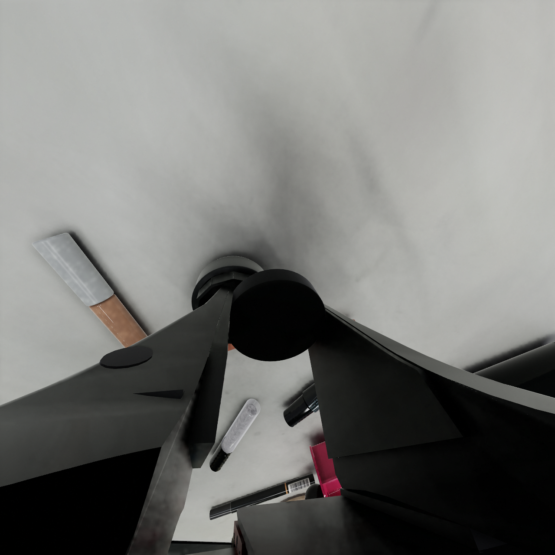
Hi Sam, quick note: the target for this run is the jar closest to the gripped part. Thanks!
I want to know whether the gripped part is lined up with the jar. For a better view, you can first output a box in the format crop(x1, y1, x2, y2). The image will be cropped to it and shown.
crop(150, 210, 370, 430)
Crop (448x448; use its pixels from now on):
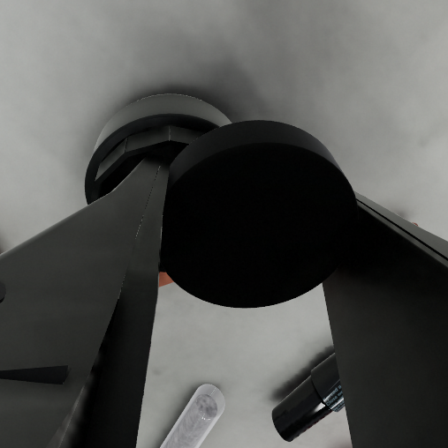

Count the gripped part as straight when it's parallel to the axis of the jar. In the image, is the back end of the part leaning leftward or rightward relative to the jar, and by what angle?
Leftward, 4°

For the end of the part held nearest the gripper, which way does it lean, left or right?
left

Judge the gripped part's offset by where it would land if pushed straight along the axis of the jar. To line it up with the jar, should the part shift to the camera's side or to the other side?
the other side

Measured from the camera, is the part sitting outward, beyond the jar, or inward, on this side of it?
Inward

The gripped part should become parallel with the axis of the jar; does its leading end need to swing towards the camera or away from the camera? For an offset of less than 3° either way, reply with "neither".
neither
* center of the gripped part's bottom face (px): (252, 203)
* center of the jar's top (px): (172, 212)
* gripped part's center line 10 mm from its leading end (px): (258, 228)
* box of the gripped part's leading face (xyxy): [158, 119, 341, 272]
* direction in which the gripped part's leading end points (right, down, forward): [-0.14, -0.44, 0.89]
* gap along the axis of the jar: 4 mm
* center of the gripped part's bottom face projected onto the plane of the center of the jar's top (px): (249, 194)
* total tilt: 4°
